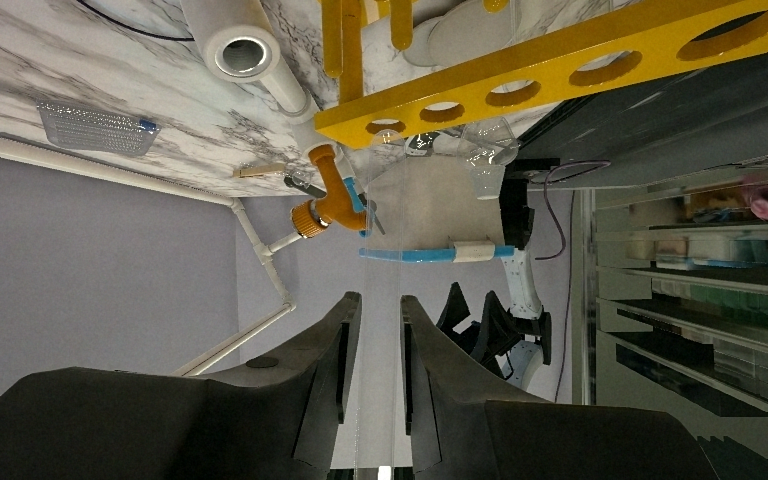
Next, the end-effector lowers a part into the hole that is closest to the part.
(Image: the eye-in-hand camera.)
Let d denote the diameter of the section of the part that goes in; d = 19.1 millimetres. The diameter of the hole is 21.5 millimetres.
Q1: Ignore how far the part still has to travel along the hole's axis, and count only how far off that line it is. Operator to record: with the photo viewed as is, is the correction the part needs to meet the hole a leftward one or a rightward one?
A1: Leftward

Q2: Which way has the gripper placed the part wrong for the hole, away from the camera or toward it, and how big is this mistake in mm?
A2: Toward the camera, 2.4 mm.

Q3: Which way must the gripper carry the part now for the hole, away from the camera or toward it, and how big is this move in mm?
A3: Away from the camera, 2.4 mm.

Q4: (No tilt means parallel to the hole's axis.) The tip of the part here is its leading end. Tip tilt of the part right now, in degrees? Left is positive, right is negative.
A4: -4.2°

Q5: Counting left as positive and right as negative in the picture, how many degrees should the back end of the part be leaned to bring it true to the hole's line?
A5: -4.2°

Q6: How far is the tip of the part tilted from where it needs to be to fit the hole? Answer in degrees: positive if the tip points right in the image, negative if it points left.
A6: +4.2°

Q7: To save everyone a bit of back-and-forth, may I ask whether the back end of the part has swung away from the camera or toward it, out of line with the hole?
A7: Toward
